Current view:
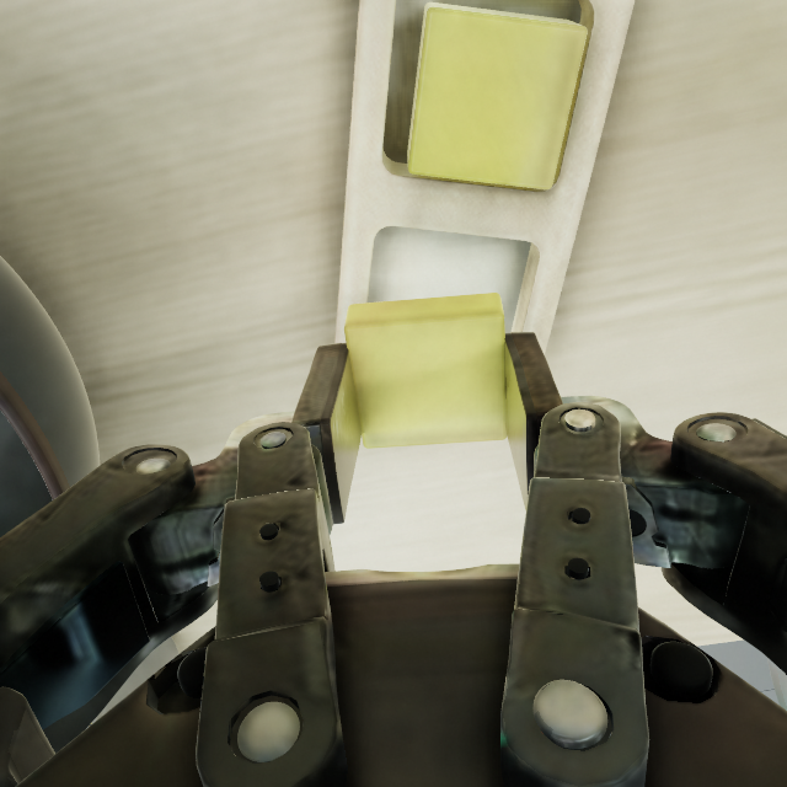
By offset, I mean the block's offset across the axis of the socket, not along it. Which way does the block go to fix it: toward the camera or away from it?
Toward the camera, 2.4 mm.
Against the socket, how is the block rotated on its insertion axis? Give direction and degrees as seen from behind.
Anticlockwise 12°
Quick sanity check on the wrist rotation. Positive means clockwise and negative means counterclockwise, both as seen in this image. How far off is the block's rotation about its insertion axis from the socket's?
-12°
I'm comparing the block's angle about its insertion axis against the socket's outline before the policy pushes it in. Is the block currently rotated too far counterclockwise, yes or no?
Yes.
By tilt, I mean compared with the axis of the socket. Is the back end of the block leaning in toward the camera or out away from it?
away
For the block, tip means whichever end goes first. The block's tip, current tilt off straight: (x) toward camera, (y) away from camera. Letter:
x
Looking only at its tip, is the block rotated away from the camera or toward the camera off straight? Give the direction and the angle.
Toward the camera, 2°
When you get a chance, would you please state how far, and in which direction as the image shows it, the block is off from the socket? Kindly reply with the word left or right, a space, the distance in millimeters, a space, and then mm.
left 5.3 mm
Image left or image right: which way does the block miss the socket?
Image left
